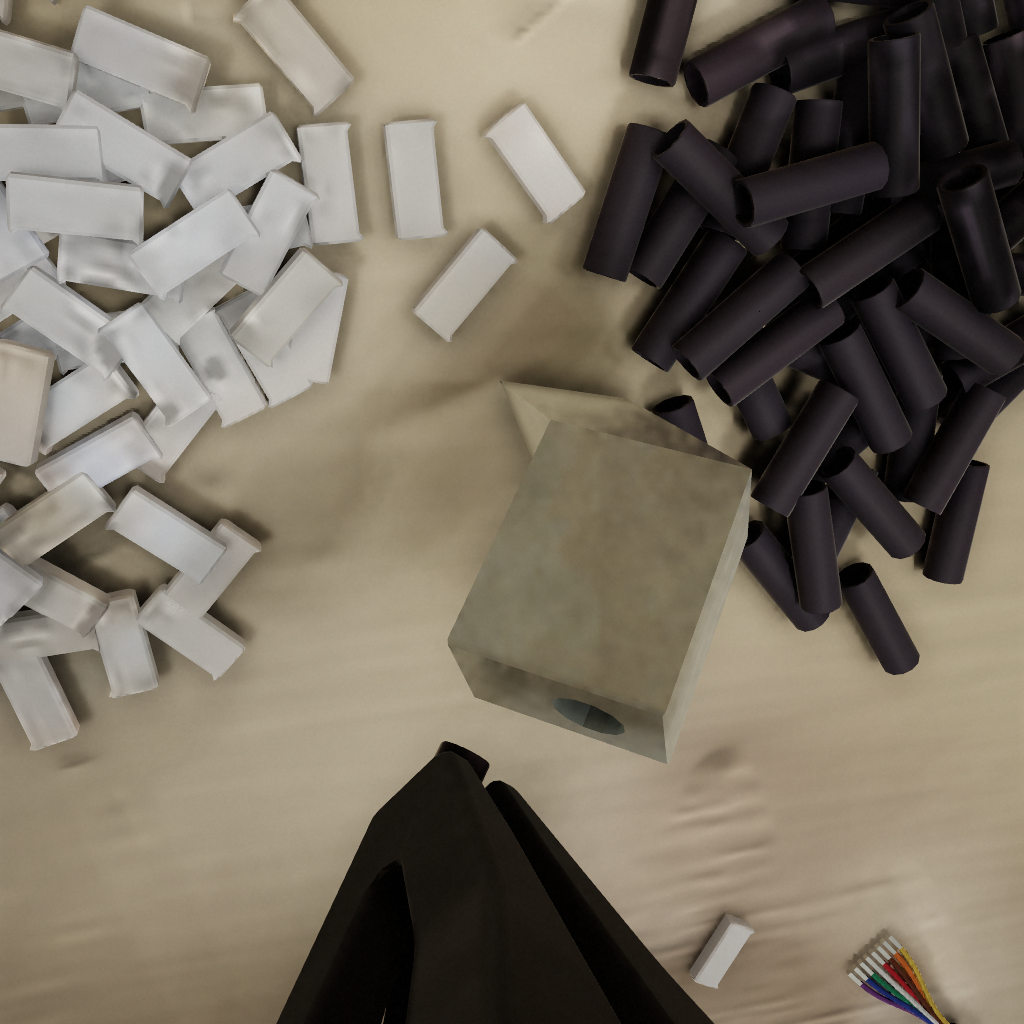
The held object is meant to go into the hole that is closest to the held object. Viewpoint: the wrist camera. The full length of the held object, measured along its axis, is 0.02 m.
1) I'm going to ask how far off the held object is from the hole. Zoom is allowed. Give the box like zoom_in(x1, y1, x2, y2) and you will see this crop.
zoom_in(270, 550, 660, 940)
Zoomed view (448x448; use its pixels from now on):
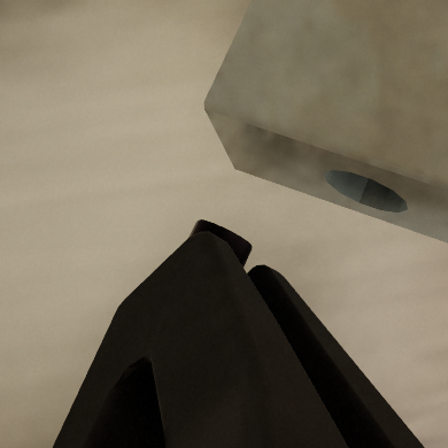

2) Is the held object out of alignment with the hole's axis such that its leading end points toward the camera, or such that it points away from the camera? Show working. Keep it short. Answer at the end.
Leading end at (225, 233)
10 mm back along its center line: (183, 321)
If it were straight, that would be at (186, 321)
The difference has a component of 1.2 px away from the camera
At about 1.54 px/mm, that's 1.2 / 1.54 = 0.8 mm
Its tail end leans asin(0.8 / 10) = 5° that way, so its leading end points toward the camera
So: Toward

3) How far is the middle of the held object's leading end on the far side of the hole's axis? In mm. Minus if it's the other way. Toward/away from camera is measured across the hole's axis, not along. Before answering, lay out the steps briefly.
Leading end at (225, 233), hole at (365, 191)
Gap along the axis ≈ 5.7 mm
Pushed straight in, it lands at (246, 185)
Its miss has a component of 41.5 px away from the camera
Scale that way ≈ 2.72 px/mm
Offset = 41.5 / 2.72 = 15.3 mm
So: 15.3
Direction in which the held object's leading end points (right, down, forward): [0.42, -0.83, 0.36]
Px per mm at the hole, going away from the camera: 3.1
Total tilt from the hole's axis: 5°
